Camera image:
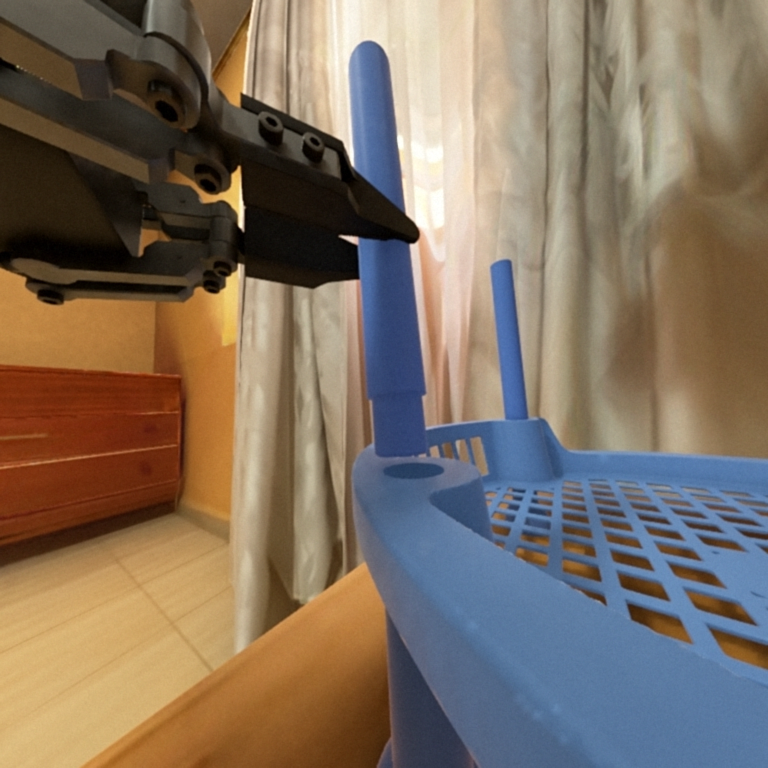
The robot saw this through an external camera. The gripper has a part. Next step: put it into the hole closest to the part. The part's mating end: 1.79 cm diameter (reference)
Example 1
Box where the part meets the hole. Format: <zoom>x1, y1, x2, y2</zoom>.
<zoom>240, 280, 540, 580</zoom>
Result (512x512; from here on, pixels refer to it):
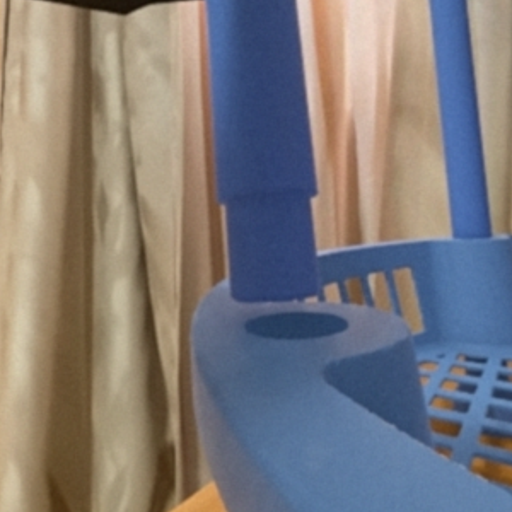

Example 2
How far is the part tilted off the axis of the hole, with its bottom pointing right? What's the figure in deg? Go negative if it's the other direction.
2

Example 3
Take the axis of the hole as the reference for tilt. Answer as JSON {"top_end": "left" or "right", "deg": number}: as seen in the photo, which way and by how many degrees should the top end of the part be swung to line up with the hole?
{"top_end": "right", "deg": 2}

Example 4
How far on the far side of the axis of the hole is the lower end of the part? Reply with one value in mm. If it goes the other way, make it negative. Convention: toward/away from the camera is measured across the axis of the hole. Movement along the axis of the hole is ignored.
6.4

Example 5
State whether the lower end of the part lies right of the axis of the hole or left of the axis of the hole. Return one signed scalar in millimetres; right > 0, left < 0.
-3.5

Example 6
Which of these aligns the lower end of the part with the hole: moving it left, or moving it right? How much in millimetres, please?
Right, 3.5 mm

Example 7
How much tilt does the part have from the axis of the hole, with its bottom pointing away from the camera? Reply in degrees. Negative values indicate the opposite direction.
-7

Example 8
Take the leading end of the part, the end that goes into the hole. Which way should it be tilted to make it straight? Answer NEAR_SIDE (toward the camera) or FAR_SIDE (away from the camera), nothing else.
FAR_SIDE

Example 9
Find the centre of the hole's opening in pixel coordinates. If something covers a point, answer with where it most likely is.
(295,324)

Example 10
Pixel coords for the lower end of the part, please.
(275,298)

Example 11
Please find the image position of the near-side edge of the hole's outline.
(298,339)

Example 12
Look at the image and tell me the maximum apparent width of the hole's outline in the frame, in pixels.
104 px

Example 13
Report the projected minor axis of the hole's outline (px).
27 px

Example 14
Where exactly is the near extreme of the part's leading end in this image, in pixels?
(274,302)

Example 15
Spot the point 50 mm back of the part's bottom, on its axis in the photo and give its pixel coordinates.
(256,67)

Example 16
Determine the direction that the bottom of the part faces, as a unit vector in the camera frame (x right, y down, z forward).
[0.07, 0.97, -0.22]

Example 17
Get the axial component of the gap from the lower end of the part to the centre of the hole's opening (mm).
3.4 mm

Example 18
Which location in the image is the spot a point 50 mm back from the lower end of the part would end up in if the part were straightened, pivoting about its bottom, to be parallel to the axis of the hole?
(260,54)

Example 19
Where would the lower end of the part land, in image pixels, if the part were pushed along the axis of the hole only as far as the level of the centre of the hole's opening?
(276,316)
